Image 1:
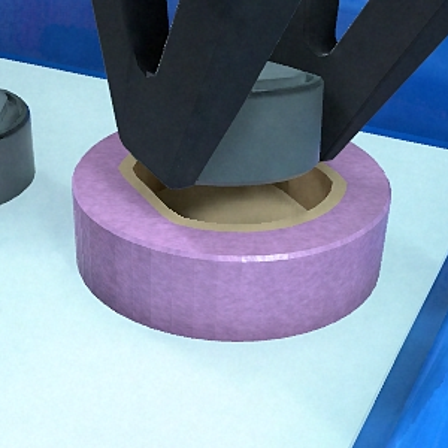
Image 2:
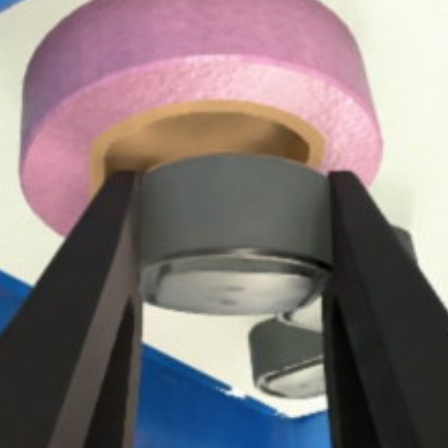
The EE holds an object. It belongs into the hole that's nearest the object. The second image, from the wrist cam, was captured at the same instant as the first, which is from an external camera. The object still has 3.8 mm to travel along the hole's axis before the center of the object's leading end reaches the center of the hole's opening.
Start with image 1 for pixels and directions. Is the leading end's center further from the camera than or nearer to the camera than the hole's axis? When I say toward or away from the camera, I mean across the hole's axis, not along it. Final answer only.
nearer

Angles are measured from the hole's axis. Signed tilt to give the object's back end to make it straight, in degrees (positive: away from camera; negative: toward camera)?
-11°

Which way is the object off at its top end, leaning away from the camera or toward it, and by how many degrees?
Away from the camera, 11°

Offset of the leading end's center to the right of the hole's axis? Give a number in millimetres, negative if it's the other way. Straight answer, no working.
-1
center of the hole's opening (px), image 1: (232,175)
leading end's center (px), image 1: (224,163)
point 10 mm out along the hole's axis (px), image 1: (234,113)
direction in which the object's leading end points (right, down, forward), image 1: [-0.01, 0.90, 0.43]
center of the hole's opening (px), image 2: (203,182)
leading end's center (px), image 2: (232,194)
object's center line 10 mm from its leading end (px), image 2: (232,266)
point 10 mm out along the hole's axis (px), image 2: (210,246)
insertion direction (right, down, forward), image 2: [-0.09, -0.85, 0.53]
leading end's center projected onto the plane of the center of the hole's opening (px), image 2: (229,170)
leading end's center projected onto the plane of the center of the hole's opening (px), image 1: (223,187)
